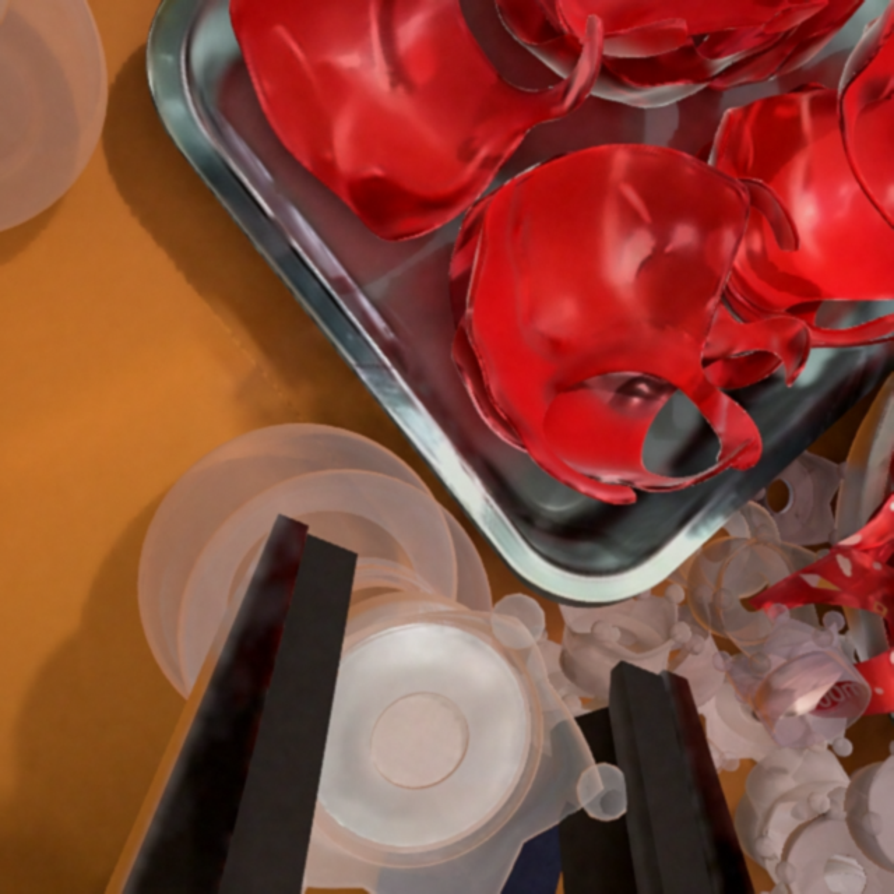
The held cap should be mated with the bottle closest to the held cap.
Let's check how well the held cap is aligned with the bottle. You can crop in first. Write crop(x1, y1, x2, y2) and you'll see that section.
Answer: crop(210, 470, 630, 890)
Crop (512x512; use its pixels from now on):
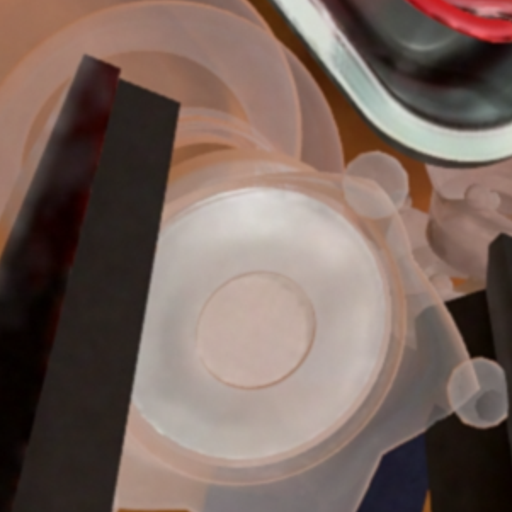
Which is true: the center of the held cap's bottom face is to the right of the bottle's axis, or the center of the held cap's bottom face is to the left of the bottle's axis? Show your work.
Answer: Leading end at [236, 287], bottle at [200, 241]
Gap along the axis ≈ 28.6 mm
Pushed straight on, it lands at [192, 232]
Its miss has a component of 7.4 px to the left
Scale that way ≈ 5.99 px/mm
Offset = 7.4 / 5.99 = 1.2 mm
Final answer: left
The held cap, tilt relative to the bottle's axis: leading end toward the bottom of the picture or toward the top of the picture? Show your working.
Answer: Leading end at [236, 287]
30 mm back along its center line: [282, 388]
If it were straight, that would be at [306, 373]
The difference has a component of 12.8 px toward the bottom of the picture
At about 9.17 px/mm, that's 12.8 / 9.17 = 1.4 mm
Its back end leans asin(1.4 / 30) = 3° that way, so its leading end points toward the top of the picture
Final answer: up
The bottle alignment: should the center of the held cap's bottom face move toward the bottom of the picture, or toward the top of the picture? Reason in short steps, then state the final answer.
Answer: Leading end at [236, 287], bottle at [200, 241]
Gap along the axis ≈ 28.6 mm
Pushed straight on, it lands at [192, 232]
Its miss has a component of 9.3 px toward the top of the picture
Scale that way ≈ 6.06 px/mm
Offset = 9.3 / 6.06 = 1.5 mm
Final answer: down
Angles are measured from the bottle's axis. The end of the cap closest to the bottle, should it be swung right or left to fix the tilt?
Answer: It should be swung left.
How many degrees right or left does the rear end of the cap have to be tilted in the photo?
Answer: 5° right.
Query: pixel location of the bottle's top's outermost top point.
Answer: [200, 129]
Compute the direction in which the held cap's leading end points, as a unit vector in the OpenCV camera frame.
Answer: [-0.22, -0.06, 0.97]
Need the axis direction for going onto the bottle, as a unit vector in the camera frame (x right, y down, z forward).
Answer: [-0.30, -0.01, 0.95]
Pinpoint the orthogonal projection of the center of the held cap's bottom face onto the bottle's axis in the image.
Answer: [245, 297]
